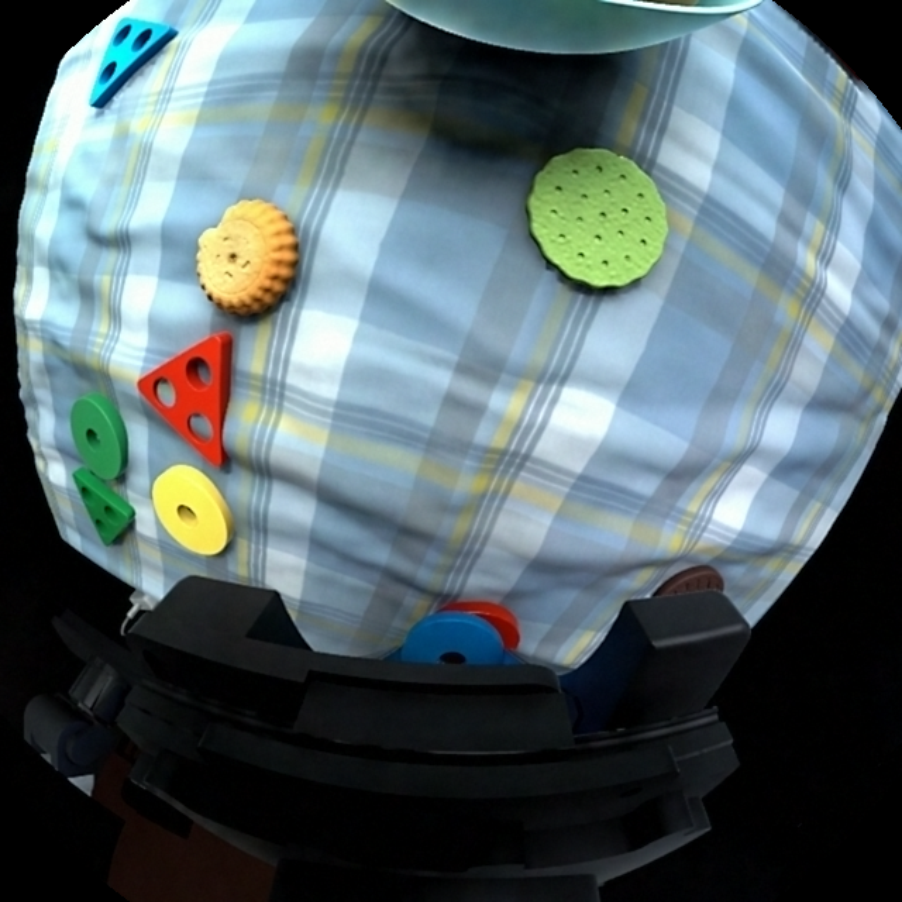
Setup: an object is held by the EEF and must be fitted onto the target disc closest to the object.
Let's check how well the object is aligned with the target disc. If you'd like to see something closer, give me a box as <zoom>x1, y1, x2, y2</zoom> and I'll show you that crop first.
<zoom>340, 540, 570, 770</zoom>
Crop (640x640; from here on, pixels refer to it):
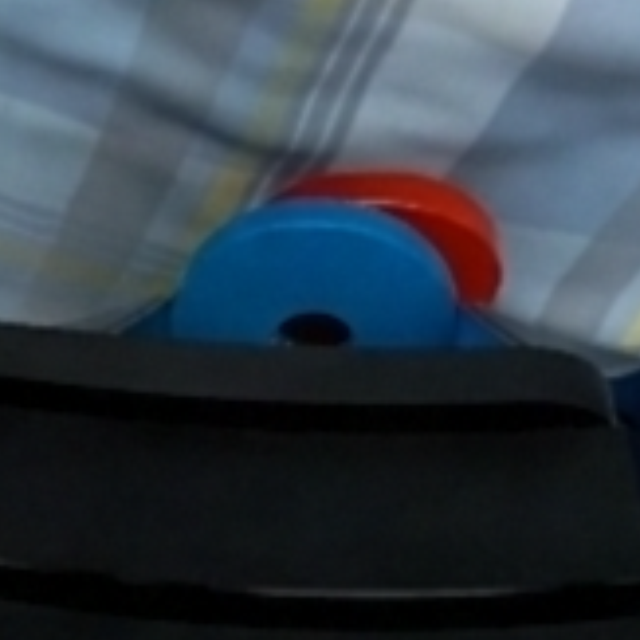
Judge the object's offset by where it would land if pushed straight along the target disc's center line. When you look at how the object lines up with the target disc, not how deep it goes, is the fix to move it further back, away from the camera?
Yes
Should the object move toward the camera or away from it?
away
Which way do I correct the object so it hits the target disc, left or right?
right
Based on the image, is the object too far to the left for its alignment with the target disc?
Yes
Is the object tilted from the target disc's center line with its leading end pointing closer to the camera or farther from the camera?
farther
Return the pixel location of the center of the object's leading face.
[315, 318]
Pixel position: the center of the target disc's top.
[371, 285]
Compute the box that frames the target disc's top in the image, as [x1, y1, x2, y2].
[239, 203, 503, 352]
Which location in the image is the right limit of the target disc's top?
[503, 285]
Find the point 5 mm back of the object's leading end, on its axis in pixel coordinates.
[314, 335]
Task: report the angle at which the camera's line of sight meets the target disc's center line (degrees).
54 deg
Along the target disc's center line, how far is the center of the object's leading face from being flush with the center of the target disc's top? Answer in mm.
12.5 mm
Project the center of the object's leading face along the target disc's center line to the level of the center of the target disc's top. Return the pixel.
[318, 257]
